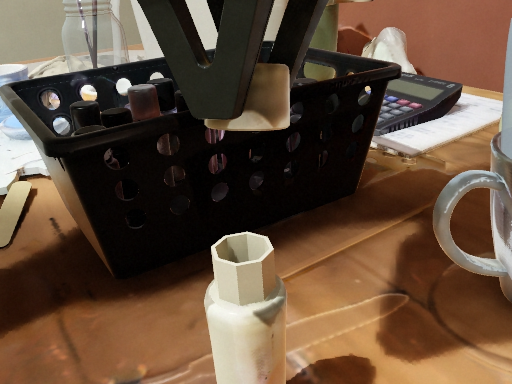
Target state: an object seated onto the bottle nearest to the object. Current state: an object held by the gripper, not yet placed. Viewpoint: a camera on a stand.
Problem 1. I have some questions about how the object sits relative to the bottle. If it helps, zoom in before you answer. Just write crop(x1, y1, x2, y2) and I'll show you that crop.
crop(130, 50, 400, 320)
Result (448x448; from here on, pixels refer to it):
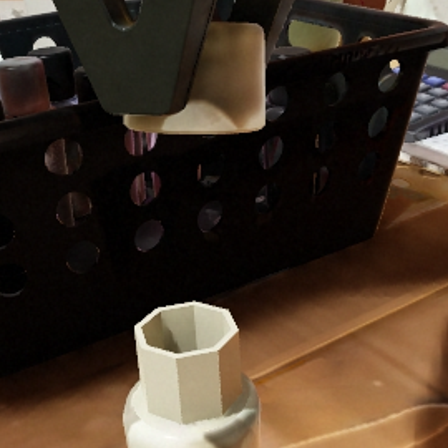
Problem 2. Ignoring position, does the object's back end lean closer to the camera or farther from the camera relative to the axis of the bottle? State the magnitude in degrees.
farther, 14 deg
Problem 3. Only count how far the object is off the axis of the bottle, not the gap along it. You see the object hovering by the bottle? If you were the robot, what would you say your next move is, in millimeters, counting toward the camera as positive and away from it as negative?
+1.5 mm
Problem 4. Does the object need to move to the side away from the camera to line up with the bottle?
No
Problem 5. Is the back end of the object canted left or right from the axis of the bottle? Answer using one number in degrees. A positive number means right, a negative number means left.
4
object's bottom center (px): (194, 129)
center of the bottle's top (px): (186, 328)
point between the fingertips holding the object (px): (189, 105)
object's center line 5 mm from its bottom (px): (194, 103)
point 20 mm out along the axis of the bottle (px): (179, 244)
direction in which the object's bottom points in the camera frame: [0.00, 0.98, 0.20]
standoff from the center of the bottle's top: 43.5 mm
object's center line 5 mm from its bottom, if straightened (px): (193, 104)
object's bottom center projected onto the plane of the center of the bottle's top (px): (208, 322)
